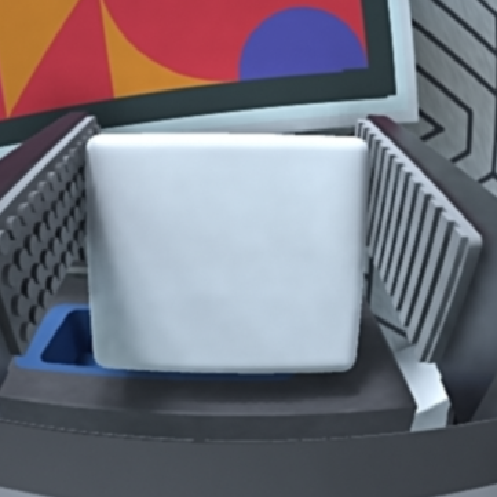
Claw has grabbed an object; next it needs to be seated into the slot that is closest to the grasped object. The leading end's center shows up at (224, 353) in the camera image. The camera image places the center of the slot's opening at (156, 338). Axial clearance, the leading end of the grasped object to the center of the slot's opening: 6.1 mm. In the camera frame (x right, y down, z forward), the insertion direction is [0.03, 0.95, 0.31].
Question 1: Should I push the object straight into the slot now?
Not yet. Swing the object's tail end 3.1 deg left and 11.4 deg to the near side, pivoting on its leading end. Move the object 17 mm left and 18 mm to the far side. Then guide it straight in.
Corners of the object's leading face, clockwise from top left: (119, 330), (330, 333), (354, 374), (94, 370)
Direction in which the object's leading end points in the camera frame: [-0.01, 0.99, 0.12]
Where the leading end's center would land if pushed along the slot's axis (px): (224, 373)
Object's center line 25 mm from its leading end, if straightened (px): (222, 258)
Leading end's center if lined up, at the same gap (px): (154, 319)
